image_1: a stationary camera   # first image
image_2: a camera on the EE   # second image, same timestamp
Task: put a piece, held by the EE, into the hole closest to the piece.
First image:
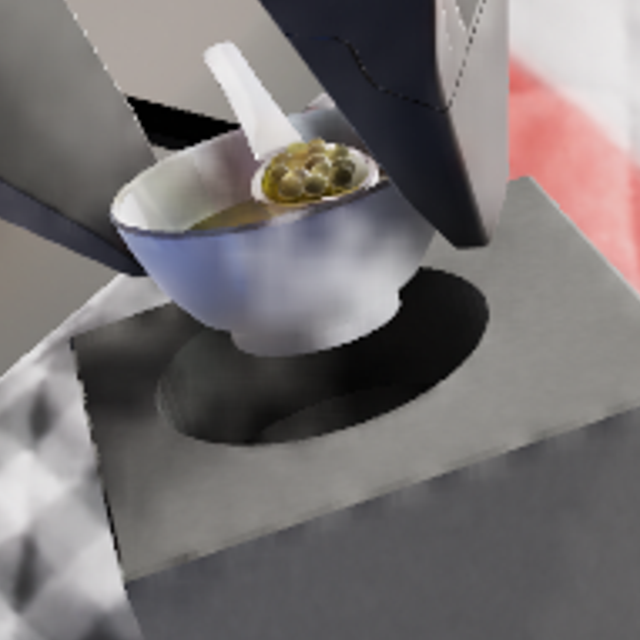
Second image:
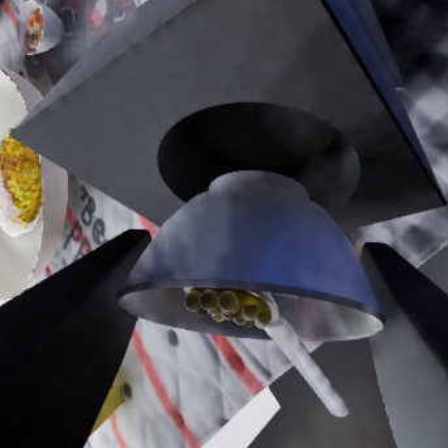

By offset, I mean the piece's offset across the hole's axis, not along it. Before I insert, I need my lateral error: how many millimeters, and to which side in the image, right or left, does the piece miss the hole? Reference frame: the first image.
0.8 mm, right

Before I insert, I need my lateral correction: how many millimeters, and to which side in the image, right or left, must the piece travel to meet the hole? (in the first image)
0.8 mm, left

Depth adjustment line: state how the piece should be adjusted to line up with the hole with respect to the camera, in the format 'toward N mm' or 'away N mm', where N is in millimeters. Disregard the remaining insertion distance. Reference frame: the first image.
toward 2.3 mm

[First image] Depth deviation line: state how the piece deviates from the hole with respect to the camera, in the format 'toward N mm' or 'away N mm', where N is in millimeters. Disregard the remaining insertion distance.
away 2.3 mm

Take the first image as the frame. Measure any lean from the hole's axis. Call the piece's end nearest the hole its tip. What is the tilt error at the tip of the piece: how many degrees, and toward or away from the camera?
5° toward the camera

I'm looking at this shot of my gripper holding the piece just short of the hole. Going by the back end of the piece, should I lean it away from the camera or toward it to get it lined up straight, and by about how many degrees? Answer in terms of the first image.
Toward the camera, 5°

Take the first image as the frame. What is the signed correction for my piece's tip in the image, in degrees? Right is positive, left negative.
3°

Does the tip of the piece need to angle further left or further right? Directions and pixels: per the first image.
Further right
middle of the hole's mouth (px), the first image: (318, 350)
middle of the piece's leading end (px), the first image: (315, 319)
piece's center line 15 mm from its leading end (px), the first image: (287, 205)
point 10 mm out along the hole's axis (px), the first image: (295, 279)
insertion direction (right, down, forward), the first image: [0.33, 0.83, 0.45]
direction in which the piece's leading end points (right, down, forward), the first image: [0.28, 0.88, 0.38]
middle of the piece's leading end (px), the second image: (258, 196)
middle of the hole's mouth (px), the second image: (257, 176)
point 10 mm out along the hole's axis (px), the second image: (253, 224)
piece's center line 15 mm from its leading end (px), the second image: (251, 282)
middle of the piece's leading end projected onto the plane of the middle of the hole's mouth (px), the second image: (259, 183)
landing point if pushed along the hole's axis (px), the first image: (322, 340)
